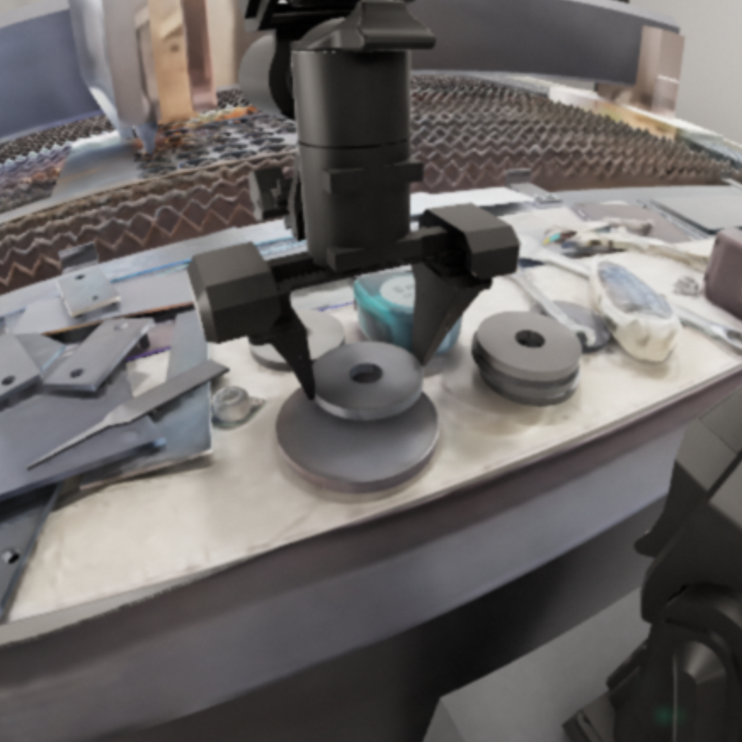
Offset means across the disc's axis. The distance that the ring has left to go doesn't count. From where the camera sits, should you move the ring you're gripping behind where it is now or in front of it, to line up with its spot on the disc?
In front
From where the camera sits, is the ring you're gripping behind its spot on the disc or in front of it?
Behind
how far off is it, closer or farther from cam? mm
farther, 33.9 mm
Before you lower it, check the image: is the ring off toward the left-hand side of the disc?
No
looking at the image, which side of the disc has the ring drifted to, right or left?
right
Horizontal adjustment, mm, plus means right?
-6.1 mm
